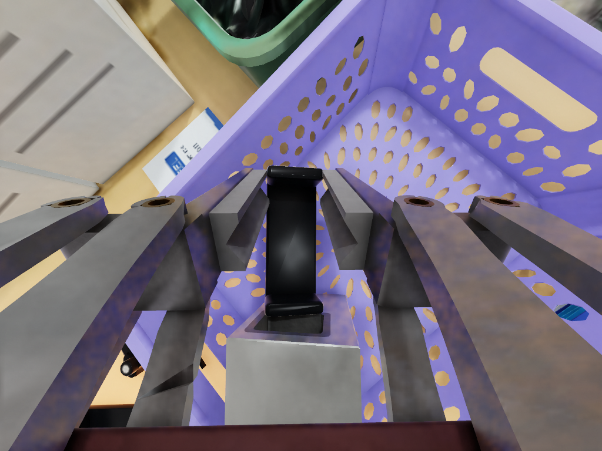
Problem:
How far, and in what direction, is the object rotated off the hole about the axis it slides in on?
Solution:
17 degrees counterclockwise

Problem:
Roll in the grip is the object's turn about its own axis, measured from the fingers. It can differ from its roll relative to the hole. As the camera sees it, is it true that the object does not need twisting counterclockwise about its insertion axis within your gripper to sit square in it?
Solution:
Yes

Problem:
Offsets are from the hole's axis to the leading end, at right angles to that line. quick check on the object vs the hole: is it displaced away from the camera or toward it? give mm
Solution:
away from the camera, 13 mm

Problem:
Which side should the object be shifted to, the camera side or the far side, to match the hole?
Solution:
The camera side, 13 mm.

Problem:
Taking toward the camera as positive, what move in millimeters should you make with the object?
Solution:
13 mm
